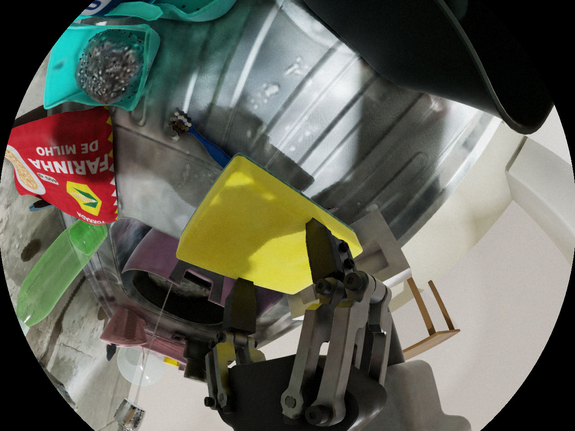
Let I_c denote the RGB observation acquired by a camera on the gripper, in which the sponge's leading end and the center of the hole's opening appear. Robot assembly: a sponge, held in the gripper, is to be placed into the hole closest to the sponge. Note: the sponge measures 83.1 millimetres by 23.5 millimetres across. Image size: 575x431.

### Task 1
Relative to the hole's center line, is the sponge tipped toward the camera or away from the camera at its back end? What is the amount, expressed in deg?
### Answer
away, 11 deg
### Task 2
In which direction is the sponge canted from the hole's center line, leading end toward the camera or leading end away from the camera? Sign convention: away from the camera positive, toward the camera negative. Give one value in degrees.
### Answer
-11
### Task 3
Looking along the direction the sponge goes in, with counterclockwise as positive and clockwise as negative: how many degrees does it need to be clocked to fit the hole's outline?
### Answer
-2°
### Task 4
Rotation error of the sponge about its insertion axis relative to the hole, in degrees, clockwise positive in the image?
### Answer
-2
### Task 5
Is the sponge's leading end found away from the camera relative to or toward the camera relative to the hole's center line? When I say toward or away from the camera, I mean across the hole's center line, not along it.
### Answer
away
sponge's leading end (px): x=322, y=265
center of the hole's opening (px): x=339, y=273
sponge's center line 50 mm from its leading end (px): x=281, y=248
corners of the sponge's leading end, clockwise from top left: x=290, y=275, x=354, y=230, x=364, y=251, x=293, y=295
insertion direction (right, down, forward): [0.58, 0.43, 0.69]
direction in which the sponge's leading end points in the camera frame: [0.73, 0.42, 0.54]
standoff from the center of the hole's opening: 10.9 mm
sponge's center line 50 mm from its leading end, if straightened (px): x=291, y=249
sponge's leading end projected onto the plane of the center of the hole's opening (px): x=327, y=268
